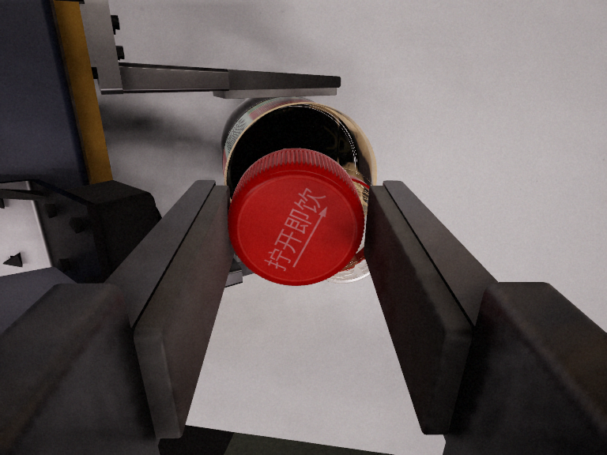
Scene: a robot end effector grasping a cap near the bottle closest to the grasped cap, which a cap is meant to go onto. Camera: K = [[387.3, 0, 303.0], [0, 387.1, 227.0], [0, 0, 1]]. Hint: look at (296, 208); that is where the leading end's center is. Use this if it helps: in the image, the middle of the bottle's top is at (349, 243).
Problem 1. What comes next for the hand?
Swing the cap's rear end 11° right and 3° toward the top of the picture, pivoting on its leading end. Move the cap 1.5 cm right and 1.2 cm toward the bottom of the picture. Then push it straight on.
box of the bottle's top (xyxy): [303, 198, 393, 284]
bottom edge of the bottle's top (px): (347, 284)
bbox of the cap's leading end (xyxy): [233, 147, 357, 262]
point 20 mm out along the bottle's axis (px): (378, 280)
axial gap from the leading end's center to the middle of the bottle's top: 0.3 cm
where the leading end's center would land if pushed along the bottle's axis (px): (293, 205)
